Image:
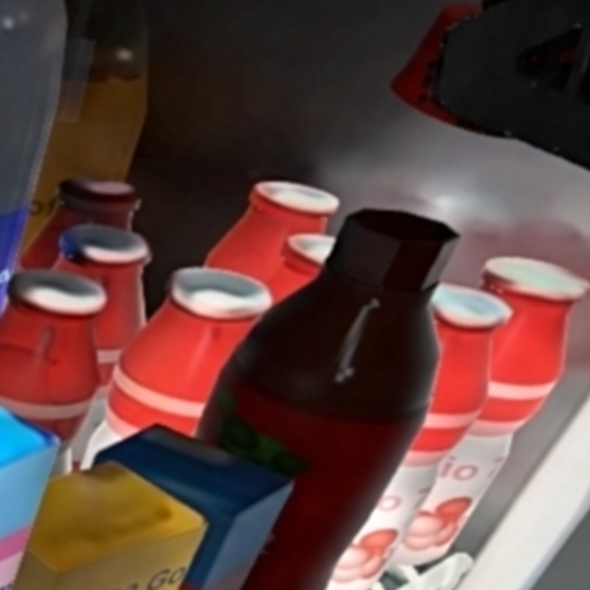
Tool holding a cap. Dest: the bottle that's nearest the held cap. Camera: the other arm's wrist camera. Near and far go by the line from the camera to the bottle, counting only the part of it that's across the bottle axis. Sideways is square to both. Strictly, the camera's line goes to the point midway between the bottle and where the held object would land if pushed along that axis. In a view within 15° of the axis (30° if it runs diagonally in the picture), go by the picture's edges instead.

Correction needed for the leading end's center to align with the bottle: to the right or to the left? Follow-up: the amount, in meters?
Right, 0.0003 m
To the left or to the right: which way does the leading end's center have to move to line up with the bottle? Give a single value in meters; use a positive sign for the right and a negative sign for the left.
0.0003
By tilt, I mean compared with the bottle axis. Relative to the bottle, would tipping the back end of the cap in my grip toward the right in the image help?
No
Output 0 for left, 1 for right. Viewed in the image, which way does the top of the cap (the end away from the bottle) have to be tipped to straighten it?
0
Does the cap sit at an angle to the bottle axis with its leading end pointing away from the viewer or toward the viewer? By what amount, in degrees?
Away, 2 degrees
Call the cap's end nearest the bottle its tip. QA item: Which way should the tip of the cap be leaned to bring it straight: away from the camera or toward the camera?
The tip should be leaned 2° toward the camera.
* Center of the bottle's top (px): (401, 225)
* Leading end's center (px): (459, 107)
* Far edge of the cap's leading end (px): (467, 90)
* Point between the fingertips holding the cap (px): (466, 55)
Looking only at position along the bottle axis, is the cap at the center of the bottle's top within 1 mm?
No
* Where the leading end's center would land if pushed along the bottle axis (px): (399, 227)
